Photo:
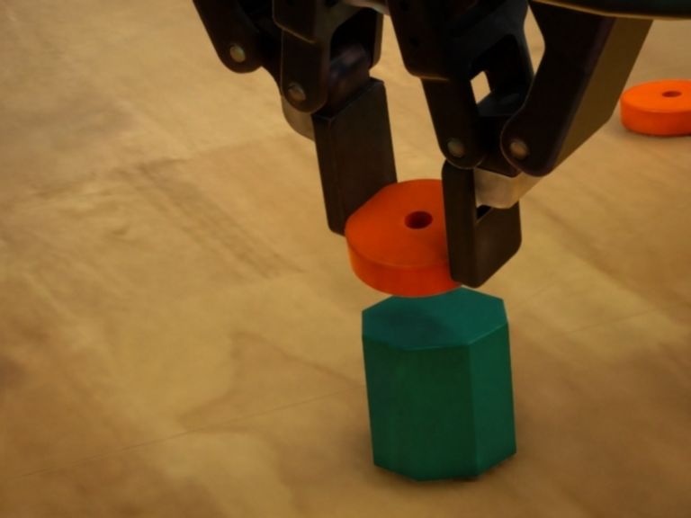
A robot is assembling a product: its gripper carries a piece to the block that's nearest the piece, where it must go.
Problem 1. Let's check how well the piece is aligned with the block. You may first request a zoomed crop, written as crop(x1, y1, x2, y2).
crop(260, 120, 540, 400)
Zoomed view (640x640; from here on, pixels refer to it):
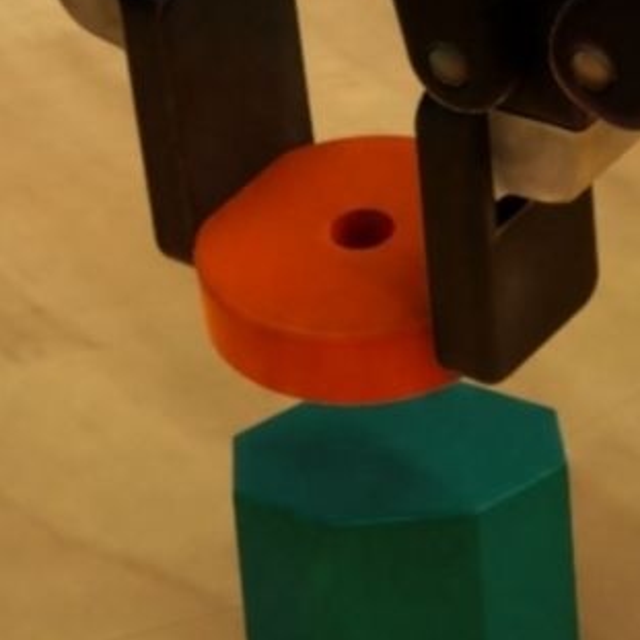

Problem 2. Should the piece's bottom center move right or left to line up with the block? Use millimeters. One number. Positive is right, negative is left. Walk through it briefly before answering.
Bottom at [370, 302], block at [397, 447]
Gap along the axis ≈ 17.6 mm
Pushed straight on, it lands at [381, 446]
Its miss has a component of 16.0 px left
Scale that way ≈ 8.93 px/mm
Offset = 16.0 / 8.93 = 1.8 mm
So: 1.8

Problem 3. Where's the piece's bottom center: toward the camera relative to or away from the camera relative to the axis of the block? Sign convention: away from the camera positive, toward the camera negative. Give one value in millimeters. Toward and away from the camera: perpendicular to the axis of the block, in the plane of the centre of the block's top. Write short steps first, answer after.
Bottom at [370, 302], block at [397, 447]
Gap along the axis ≈ 17.6 mm
Pushed straight on, it lands at [381, 446]
Its miss has a component of 2.5 px away from the camera
Scale that way ≈ 3.64 px/mm
Offset = 2.5 / 3.64 = 0.7 mm
So: 0.7

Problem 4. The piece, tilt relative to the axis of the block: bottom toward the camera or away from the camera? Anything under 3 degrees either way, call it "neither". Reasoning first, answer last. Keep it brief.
If it were straight, the piece would be seen about 68° from end-on
It's seen about 52° from end-on
Its upper end leans 68 - 52 = 16° toward the camera, so its bottom points away from the camera
So: away

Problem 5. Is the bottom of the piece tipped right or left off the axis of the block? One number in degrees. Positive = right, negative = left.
2

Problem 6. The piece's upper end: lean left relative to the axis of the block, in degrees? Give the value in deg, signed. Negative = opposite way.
2
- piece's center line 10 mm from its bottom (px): [360, 230]
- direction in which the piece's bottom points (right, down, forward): [0.13, 0.78, 0.61]
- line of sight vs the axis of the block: 66 degrees
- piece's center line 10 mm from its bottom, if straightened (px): [363, 218]
